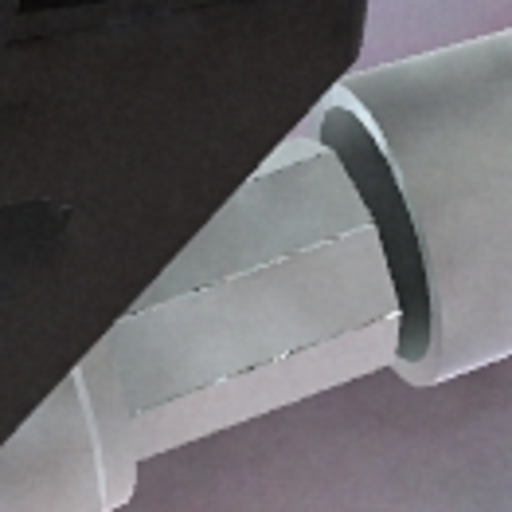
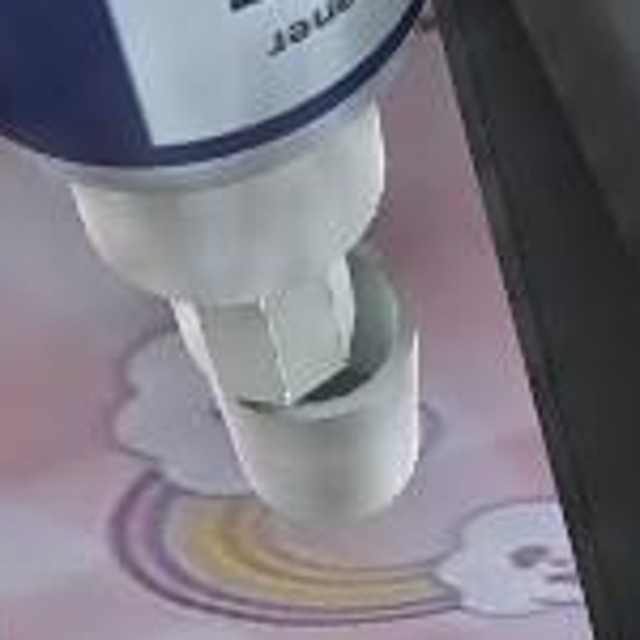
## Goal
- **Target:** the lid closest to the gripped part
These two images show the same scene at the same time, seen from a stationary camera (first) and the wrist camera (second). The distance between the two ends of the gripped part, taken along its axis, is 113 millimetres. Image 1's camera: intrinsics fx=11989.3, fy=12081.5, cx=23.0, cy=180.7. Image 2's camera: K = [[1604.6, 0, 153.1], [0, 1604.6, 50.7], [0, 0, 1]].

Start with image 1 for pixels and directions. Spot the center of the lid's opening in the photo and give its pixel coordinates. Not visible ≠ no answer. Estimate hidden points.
[375, 234]

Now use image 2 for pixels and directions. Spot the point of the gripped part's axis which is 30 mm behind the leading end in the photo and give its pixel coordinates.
[209, 96]

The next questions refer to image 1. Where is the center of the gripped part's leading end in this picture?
[348, 249]

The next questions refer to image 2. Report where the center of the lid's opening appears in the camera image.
[305, 320]

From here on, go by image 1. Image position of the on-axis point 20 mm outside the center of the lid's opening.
[56, 340]

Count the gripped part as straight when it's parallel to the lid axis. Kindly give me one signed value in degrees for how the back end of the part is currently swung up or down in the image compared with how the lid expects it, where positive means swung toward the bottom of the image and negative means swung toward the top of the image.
+2°

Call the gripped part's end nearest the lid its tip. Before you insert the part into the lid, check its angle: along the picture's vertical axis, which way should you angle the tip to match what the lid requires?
Down

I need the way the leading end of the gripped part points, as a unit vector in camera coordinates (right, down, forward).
[0.91, -0.33, 0.26]

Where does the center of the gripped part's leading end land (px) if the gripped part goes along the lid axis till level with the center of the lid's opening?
[393, 233]

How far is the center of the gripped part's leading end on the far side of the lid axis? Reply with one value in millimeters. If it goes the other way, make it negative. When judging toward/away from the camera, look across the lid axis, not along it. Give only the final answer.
-3.5

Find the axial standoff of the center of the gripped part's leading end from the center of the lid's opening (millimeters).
2.9 mm

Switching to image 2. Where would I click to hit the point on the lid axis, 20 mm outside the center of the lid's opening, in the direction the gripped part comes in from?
[278, 182]

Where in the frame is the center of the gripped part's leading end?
[271, 330]

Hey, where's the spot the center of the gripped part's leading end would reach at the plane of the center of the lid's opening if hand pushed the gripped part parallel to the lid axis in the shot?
[275, 347]
